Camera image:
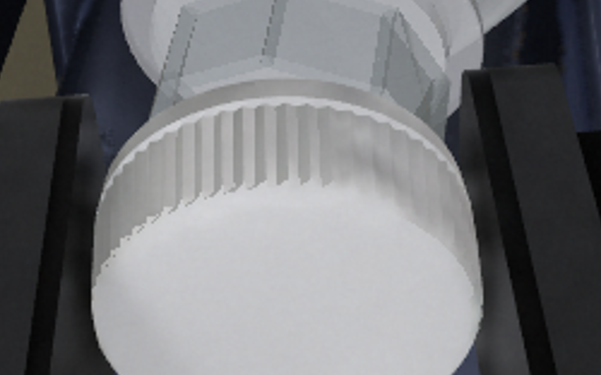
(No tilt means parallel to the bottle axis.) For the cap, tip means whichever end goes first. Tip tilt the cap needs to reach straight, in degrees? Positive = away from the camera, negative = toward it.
-10°
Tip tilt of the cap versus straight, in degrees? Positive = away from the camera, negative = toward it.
+10°
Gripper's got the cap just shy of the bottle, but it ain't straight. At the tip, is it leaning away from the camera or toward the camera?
Away
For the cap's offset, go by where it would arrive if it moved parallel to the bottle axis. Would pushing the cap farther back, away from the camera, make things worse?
Yes
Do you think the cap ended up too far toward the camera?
No
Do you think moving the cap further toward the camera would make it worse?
No
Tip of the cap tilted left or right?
Left
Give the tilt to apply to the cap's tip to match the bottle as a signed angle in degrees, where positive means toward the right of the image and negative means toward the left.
+9°
